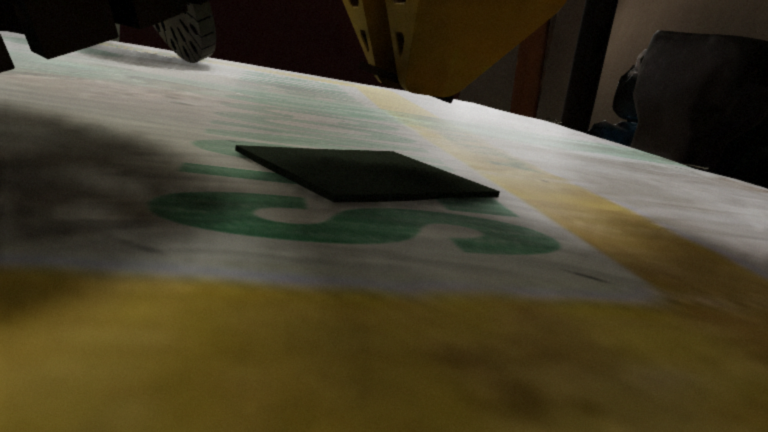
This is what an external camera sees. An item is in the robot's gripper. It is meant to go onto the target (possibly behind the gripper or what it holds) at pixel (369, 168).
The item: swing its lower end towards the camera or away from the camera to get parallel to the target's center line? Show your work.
If it were straight, the item would be seen about 87° from end-on
It's seen about 90° from end-on
Its top leans 90 - 87 = 3° away from the camera, so its lower end points towards the camera
So: away

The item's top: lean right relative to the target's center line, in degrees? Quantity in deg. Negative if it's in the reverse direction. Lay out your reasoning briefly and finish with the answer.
Lower end at (404, 85)
10 mm back along its center line: (417, 49)
If it were straight, that would be at (411, 48)
The difference has a component of 6.6 px right
At about 3.71 px/mm, that's 6.6 / 3.71 = 1.8 mm
Its top leans asin(1.8 / 10) = 10° that way, so its lower end points left
So: 10

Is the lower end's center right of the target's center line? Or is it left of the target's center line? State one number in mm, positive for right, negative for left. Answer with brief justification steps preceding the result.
Lower end at (404, 85), target at (369, 168)
Gap along the axis ≈ 24.1 mm
Pushed straight on, it lands at (388, 170)
Its miss has a component of 19.2 px right
Scale that way ≈ 3.49 px/mm
Offset = 19.2 / 3.49 = 5.5 mm
So: 5.5
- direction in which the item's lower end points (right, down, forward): [-0.35, 0.90, 0.25]
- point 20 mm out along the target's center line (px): (381, 97)
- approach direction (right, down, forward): [-0.17, 0.94, 0.30]
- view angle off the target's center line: 78 degrees
